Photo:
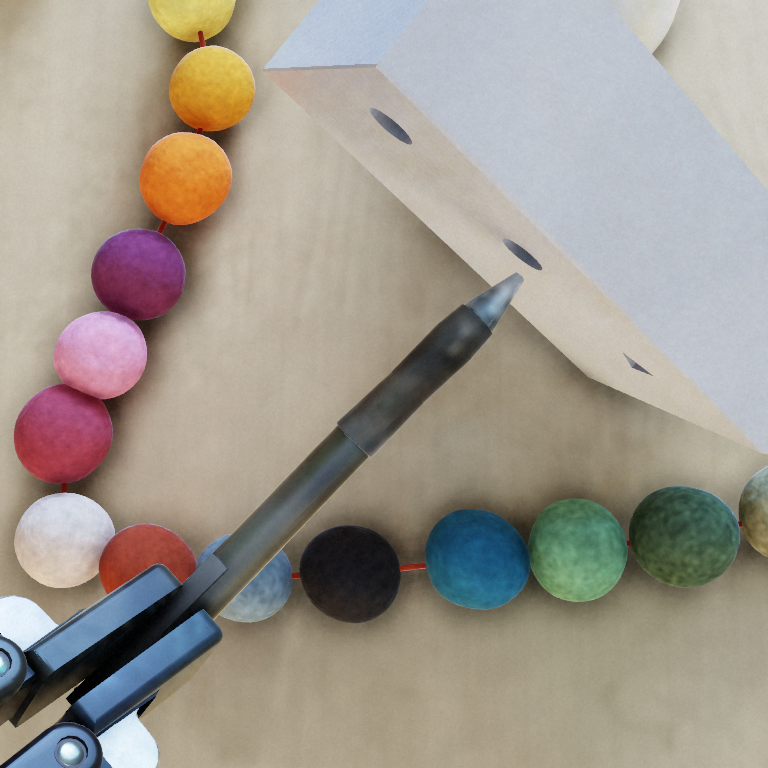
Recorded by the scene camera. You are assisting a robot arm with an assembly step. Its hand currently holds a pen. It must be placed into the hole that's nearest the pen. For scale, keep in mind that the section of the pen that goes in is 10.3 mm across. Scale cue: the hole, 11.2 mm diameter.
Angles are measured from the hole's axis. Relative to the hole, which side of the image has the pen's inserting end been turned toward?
Right
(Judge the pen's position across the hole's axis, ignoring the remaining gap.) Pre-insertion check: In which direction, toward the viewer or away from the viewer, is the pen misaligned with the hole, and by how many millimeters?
Toward the viewer, 10 mm
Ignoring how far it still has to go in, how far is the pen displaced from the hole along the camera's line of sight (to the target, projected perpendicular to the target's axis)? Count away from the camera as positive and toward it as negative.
-10 mm
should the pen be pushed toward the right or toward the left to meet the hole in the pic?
toward the left
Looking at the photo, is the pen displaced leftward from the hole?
No
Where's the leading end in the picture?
(520, 275)
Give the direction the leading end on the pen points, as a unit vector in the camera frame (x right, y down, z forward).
[0.70, -0.71, 0.03]
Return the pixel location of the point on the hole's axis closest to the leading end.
(505, 275)
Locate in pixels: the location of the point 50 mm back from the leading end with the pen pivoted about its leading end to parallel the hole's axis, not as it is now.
(374, 459)
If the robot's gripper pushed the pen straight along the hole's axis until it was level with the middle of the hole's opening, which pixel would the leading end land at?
(537, 254)
